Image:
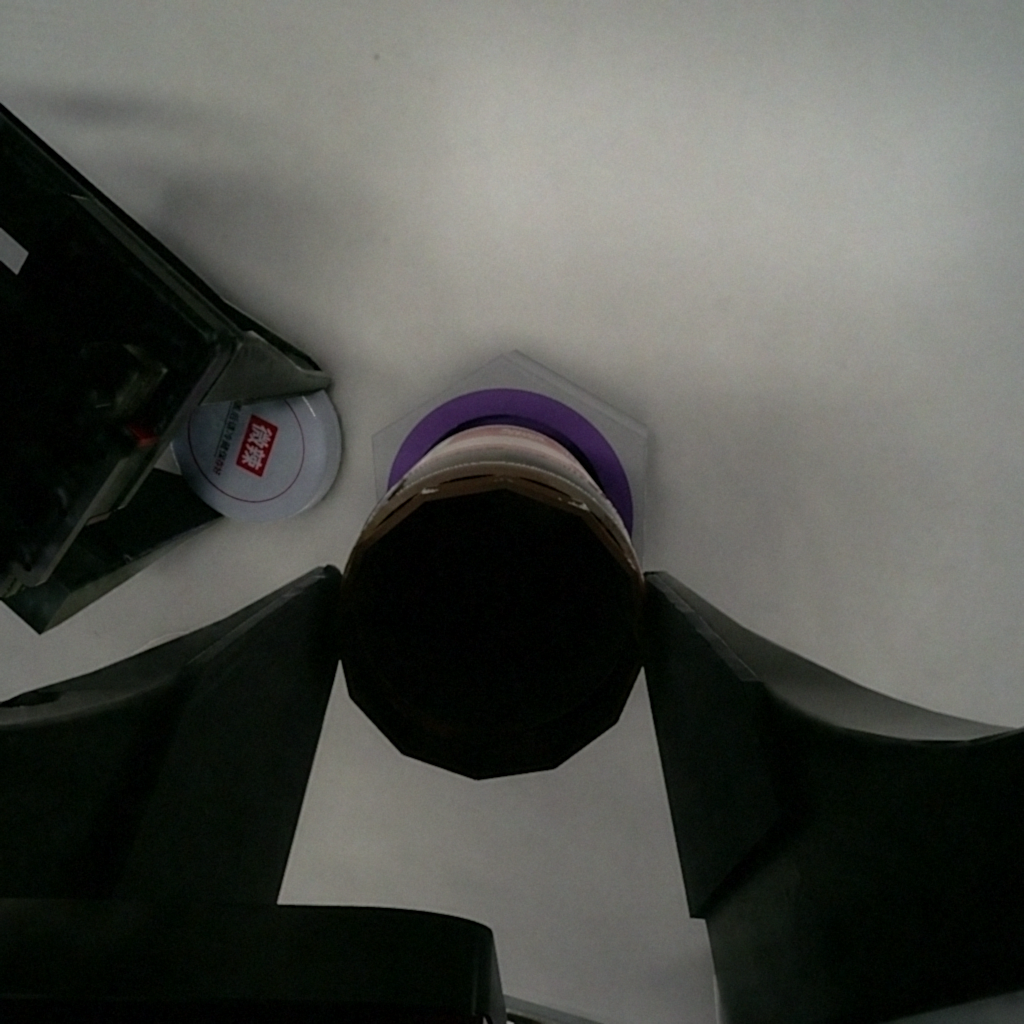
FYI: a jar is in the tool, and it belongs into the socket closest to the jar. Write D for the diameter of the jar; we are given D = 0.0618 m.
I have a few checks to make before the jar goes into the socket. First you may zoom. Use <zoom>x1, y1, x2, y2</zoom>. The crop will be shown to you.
<zoom>240, 240, 820, 820</zoom>
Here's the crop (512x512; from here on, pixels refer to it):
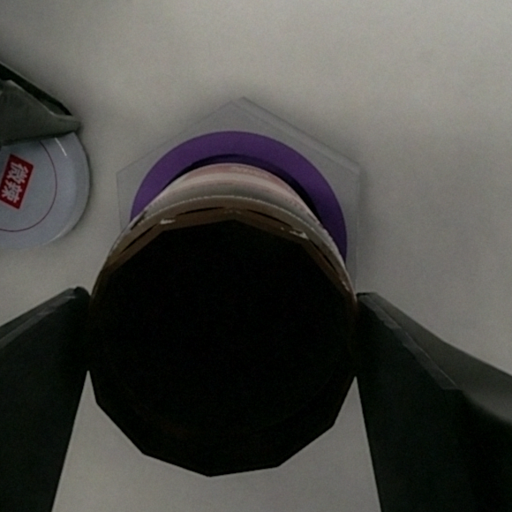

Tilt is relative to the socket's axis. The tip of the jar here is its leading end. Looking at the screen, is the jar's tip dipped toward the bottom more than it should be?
Yes

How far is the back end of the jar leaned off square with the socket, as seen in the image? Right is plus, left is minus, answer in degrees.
11.3°

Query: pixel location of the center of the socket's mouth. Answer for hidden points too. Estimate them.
(234, 243)

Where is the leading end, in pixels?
(229, 251)

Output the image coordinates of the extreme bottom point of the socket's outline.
(234, 325)

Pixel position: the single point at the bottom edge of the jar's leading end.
(229, 331)

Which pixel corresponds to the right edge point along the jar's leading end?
(312, 252)

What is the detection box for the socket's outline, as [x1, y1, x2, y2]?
[149, 153, 324, 325]

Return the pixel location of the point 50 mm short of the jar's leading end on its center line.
(226, 289)

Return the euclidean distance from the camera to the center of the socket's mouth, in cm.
23.0 cm

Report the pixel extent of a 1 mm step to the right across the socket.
2.7

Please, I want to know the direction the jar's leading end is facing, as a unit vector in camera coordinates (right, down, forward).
[0.00, -0.19, 0.98]

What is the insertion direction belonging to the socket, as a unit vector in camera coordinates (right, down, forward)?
[0.19, -0.27, 0.94]

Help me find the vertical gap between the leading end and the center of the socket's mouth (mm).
12 mm

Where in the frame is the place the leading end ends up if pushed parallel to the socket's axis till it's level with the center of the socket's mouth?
(235, 242)

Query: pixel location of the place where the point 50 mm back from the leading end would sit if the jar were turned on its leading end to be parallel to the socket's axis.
(190, 304)

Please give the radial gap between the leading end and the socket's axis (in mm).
1 mm
